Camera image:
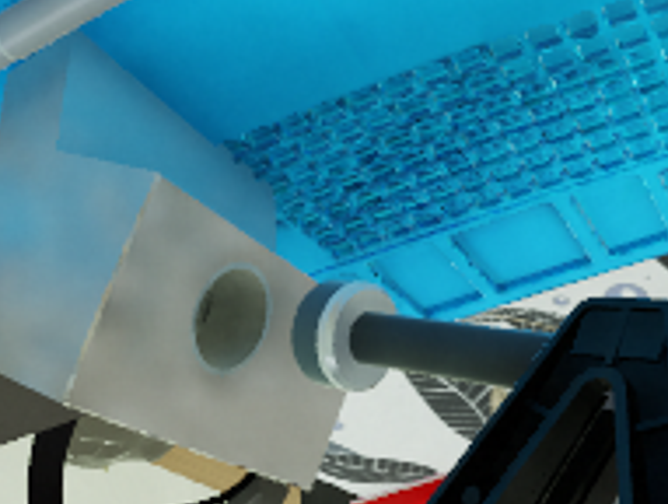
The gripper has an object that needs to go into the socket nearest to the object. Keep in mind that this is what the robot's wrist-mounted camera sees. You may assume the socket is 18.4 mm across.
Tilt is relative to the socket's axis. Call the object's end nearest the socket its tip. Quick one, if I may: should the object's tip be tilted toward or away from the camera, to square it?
Toward

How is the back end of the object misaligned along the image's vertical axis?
Tilted up

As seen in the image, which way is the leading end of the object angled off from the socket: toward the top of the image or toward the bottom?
bottom

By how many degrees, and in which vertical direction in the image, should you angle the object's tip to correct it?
6° up

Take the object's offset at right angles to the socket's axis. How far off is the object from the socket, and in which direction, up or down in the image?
2.8 mm up

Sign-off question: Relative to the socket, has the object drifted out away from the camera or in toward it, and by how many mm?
In toward the camera, 4.1 mm

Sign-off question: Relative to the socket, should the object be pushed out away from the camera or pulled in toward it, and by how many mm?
Out away from the camera, 4.1 mm

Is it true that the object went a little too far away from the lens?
No
